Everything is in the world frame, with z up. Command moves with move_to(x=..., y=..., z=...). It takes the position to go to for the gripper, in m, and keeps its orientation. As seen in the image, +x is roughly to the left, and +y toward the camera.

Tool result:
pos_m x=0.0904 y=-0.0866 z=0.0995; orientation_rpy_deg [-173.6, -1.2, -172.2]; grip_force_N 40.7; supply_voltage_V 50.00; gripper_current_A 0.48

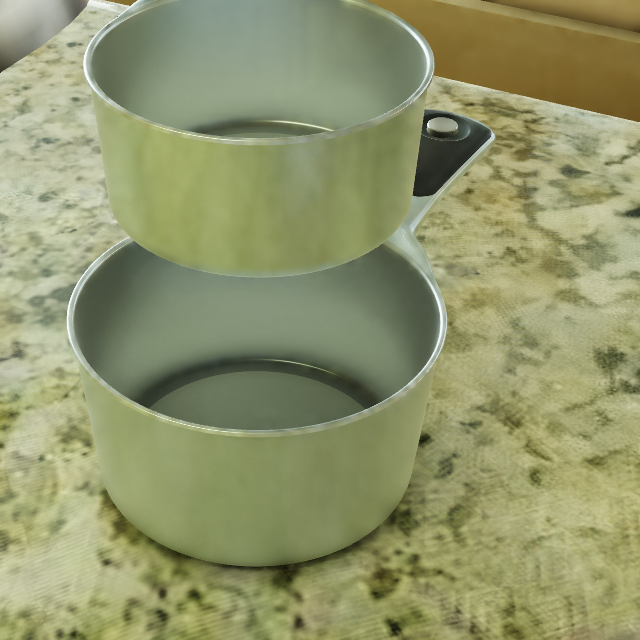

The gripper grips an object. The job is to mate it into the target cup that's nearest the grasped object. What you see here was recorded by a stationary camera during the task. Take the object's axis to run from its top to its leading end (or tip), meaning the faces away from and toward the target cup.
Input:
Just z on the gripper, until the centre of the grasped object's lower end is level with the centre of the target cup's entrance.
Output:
move_to(x=0.0904, y=-0.0866, z=0.0729)
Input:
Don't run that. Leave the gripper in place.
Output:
move_to(x=0.0904, y=-0.0866, z=0.0995)
